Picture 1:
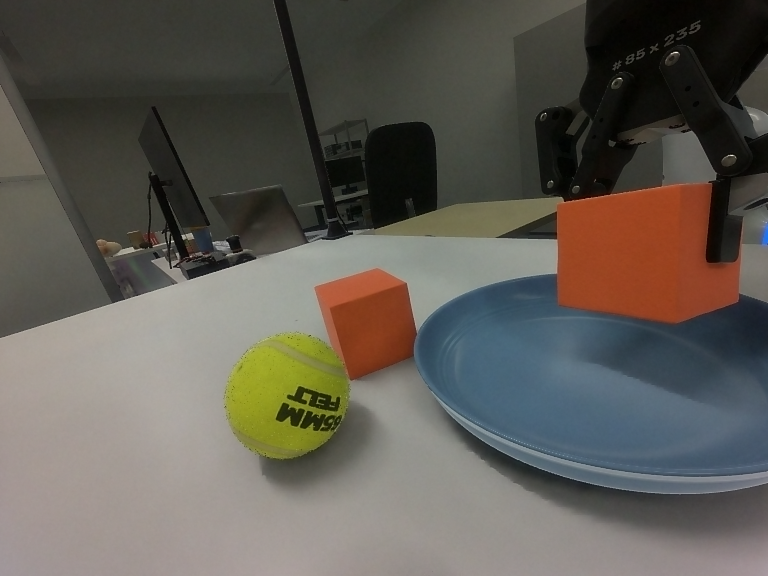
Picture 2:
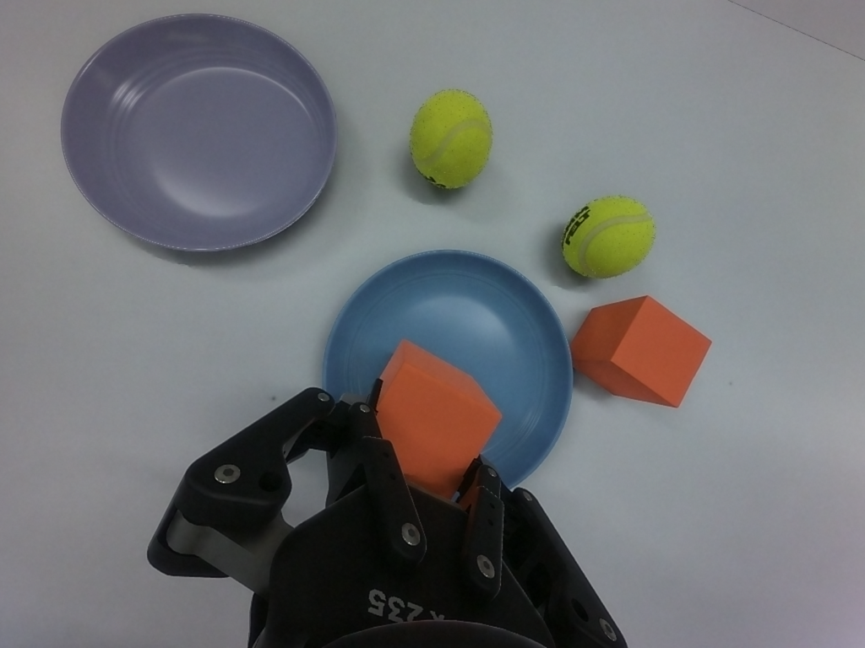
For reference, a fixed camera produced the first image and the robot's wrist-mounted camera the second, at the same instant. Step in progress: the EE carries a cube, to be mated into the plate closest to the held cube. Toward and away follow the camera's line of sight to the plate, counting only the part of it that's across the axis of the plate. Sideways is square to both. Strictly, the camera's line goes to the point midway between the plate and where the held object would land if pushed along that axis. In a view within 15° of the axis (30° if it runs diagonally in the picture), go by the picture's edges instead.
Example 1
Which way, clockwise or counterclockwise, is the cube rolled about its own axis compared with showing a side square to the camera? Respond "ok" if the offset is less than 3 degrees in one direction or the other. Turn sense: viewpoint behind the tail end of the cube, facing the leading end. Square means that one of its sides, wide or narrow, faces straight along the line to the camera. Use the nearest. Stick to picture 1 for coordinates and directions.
clockwise

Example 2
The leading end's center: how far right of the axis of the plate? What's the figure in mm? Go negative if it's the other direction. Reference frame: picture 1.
29.3

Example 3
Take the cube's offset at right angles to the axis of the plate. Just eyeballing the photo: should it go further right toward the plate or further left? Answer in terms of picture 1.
It should go further left.

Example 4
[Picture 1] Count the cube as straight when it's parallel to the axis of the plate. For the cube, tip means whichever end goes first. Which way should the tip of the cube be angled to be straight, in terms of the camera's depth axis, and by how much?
Away from the camera, 12°
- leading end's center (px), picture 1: [641, 304]
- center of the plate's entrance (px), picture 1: [579, 328]
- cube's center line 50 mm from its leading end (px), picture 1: [642, 215]
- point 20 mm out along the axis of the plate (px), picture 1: [579, 297]
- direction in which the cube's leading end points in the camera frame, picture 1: [0.09, 0.99, 0.14]
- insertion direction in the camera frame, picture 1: [0.19, 0.93, 0.32]
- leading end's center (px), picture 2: [417, 394]
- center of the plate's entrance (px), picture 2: [453, 372]
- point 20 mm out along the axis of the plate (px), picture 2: [458, 374]
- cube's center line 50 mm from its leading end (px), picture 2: [423, 428]
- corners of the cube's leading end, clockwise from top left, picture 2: [403, 337], [472, 376], [430, 447], [359, 412]
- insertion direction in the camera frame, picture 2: [-0.10, 0.09, 0.99]
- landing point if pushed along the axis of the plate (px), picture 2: [416, 391]
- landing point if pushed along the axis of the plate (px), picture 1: [640, 321]

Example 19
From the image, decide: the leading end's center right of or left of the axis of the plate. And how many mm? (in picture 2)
left, 29.1 mm

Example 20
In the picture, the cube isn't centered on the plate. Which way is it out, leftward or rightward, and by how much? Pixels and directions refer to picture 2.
Leftward, 29.1 mm

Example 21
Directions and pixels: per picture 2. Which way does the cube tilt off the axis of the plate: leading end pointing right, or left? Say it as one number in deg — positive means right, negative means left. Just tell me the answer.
-1
